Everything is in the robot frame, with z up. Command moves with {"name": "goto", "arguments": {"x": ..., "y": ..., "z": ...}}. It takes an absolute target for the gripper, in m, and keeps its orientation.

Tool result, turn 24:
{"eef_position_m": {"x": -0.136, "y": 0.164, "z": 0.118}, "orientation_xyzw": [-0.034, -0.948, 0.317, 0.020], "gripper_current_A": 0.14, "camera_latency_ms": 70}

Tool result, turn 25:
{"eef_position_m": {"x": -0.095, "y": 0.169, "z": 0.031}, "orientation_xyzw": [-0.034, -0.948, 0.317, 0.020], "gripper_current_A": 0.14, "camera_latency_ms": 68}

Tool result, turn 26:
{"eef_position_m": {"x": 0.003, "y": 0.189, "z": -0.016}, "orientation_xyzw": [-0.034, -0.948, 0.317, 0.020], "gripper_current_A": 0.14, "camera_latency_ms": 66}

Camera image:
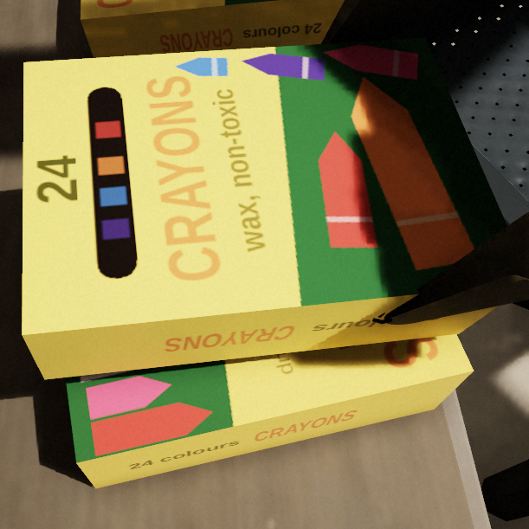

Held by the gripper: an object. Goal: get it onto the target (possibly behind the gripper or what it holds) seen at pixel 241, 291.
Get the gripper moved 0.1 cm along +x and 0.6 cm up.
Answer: {"name": "goto", "arguments": {"x": 0.004, "y": 0.189, "z": -0.010}}
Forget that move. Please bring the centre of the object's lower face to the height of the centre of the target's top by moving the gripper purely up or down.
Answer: {"name": "goto", "arguments": {"x": 0.003, "y": 0.189, "z": -0.026}}
